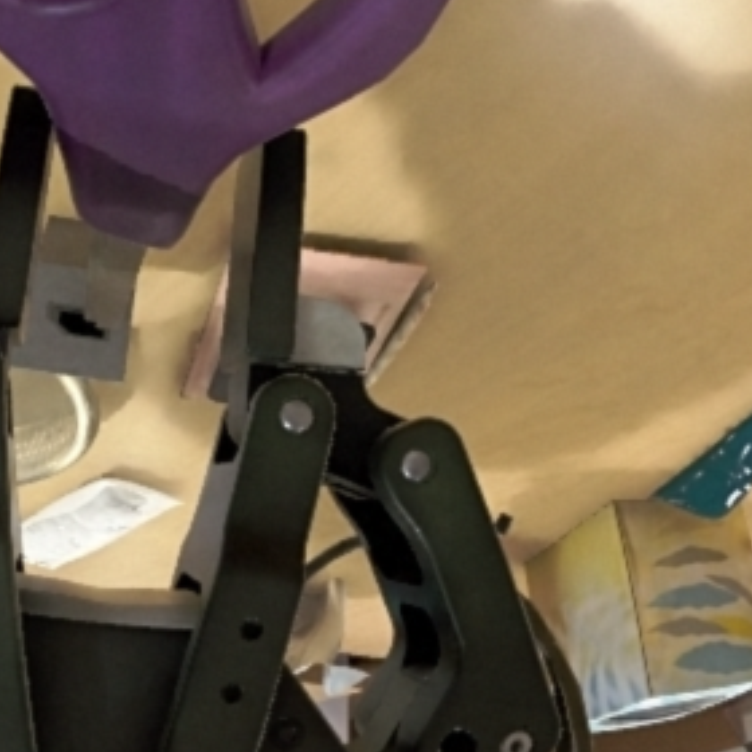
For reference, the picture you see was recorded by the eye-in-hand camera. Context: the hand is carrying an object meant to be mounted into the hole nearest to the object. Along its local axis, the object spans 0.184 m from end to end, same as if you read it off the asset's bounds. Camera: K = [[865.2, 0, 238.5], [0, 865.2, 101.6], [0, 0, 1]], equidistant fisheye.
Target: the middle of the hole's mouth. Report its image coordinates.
(77, 321)

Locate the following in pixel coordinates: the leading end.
(102, 323)

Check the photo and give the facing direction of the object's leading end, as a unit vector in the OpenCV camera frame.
[-0.19, 0.53, 0.83]

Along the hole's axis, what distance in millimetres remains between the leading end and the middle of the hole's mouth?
Hard to tell when looking along the axis: probably 0 to 23 mm. A look from the side would help.

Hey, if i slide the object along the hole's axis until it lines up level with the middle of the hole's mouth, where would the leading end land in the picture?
(102, 324)

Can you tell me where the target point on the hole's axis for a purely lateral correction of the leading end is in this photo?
(76, 320)

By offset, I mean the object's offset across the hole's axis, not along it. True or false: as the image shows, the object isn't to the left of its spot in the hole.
True

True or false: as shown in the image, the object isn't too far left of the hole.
True

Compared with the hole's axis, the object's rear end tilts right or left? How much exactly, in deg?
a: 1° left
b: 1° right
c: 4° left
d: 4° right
d

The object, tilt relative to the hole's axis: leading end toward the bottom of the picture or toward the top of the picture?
Down

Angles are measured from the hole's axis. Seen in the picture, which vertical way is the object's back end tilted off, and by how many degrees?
Up, 15°

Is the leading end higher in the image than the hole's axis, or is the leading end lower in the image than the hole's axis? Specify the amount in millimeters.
Lower, 0.5 mm
